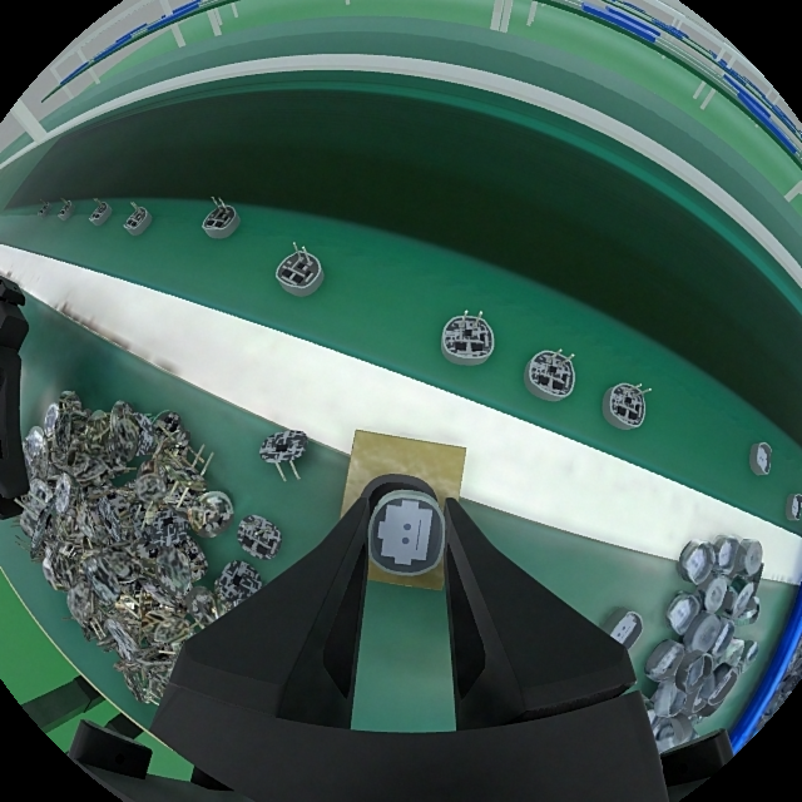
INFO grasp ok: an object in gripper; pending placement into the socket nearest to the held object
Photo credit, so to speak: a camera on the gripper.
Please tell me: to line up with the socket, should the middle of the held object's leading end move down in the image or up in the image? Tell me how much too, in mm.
0.0 mm

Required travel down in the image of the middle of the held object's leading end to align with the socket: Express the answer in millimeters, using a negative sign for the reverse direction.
0.0

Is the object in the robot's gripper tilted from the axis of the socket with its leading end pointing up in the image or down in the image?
up
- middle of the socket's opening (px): (397,519)
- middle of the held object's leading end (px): (406,528)
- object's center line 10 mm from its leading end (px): (406,537)
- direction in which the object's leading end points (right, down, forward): [0.02, 0.10, 0.99]
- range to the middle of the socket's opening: 14.7 cm
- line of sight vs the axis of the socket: 8 deg
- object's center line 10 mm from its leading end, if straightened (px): (407,533)
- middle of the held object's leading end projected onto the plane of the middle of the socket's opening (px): (405,519)
